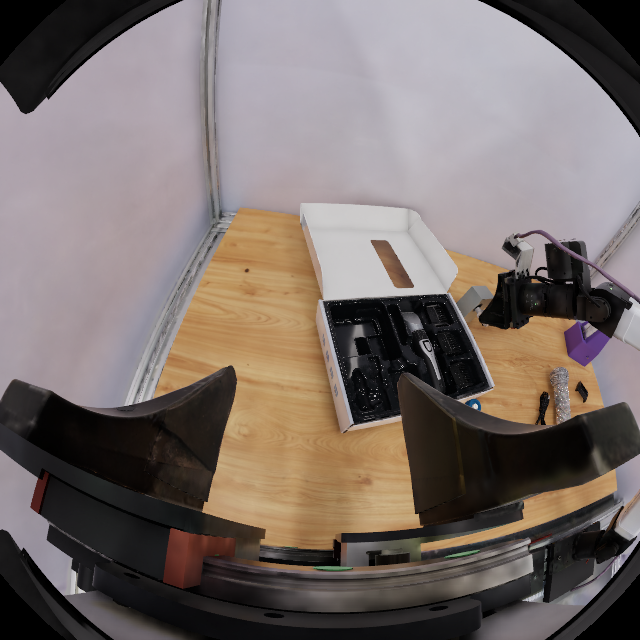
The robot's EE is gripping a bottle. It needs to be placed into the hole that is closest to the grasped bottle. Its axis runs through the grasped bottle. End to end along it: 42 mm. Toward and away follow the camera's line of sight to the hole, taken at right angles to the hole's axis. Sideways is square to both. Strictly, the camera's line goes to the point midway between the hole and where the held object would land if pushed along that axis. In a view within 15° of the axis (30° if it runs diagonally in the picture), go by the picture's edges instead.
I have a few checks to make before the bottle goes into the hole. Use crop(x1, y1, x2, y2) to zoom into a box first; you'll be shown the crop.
crop(430, 270, 530, 370)
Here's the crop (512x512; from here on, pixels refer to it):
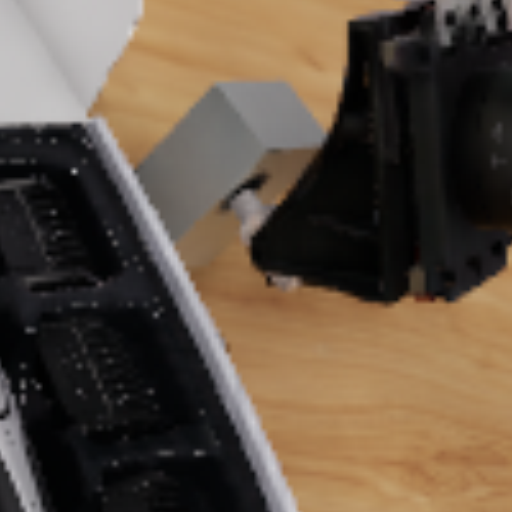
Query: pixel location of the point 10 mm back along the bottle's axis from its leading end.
(254, 216)
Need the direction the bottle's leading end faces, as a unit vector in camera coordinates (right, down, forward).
[-0.41, -0.76, 0.50]
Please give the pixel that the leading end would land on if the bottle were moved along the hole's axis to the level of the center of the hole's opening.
(238, 196)
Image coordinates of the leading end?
(239, 197)
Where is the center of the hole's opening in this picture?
(243, 192)
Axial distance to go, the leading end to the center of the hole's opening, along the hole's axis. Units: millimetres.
1 mm
